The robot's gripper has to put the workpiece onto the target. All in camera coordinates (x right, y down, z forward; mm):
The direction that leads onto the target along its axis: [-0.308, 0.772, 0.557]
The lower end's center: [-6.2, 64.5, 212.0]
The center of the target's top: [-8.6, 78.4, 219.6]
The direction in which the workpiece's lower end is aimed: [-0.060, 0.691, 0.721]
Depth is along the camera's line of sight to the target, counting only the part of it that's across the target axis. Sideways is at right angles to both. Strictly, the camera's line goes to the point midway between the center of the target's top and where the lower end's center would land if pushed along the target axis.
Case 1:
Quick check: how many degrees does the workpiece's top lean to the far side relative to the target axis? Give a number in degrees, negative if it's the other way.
-15
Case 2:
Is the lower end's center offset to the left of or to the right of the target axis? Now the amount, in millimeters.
Left, 3.1 mm
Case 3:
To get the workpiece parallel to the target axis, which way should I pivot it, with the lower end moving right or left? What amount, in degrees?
Left, 10°
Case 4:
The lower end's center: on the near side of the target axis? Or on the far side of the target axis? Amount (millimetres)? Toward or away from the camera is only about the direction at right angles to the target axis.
Far side, 0.9 mm
